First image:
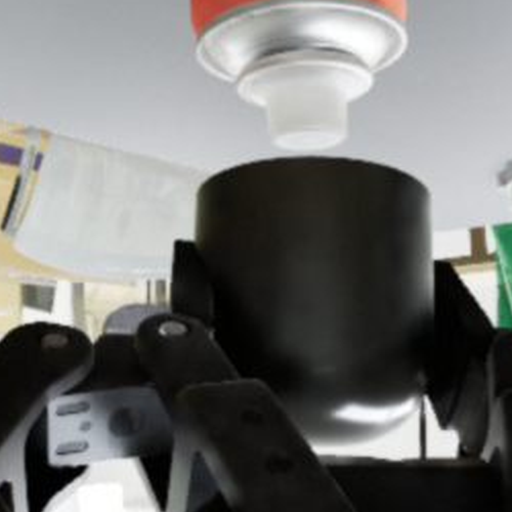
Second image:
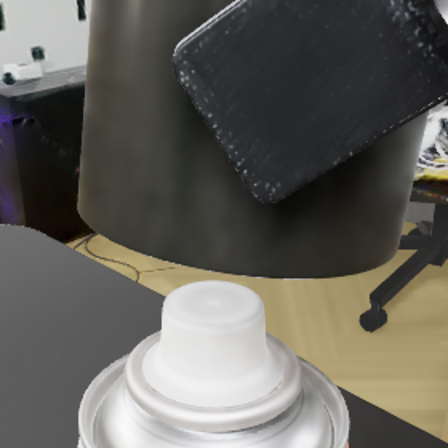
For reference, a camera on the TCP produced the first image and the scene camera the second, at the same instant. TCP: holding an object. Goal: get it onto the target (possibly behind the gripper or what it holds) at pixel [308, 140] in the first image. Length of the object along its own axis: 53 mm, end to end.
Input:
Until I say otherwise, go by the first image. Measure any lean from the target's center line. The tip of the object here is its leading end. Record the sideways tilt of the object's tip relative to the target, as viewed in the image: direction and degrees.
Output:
Right, 4°
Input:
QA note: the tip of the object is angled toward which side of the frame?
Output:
Right
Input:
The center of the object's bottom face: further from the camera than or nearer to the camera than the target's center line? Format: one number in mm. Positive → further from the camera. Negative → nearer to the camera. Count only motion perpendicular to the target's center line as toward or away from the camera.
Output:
-3.8
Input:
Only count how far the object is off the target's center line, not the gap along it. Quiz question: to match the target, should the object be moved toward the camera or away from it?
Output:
Away from it
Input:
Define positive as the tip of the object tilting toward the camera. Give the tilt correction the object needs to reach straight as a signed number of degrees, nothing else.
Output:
8
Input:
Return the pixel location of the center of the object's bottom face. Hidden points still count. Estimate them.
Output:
(313, 201)
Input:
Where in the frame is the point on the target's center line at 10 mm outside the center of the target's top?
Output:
(311, 183)
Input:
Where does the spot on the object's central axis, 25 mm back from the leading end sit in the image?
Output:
(312, 313)
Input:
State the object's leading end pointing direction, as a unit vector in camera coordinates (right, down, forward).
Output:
[0.06, -0.97, 0.23]
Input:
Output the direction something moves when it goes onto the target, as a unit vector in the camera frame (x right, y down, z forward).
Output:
[-0.03, -0.99, 0.11]
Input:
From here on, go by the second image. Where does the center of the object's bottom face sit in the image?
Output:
(236, 218)
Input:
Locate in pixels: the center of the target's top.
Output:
(213, 301)
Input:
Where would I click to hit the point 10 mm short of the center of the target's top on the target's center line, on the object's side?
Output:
(213, 249)
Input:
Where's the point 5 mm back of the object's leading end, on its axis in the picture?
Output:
(240, 189)
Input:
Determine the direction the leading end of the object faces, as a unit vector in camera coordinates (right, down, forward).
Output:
[-0.11, 0.92, 0.38]
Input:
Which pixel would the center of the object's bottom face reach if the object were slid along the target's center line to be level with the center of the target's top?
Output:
(234, 299)
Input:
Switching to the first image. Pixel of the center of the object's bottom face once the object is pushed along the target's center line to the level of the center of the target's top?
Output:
(309, 136)
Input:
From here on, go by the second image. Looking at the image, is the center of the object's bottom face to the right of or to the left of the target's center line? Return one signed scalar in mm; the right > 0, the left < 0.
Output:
3.8
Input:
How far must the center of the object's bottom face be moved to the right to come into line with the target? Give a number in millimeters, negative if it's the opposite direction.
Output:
-3.8
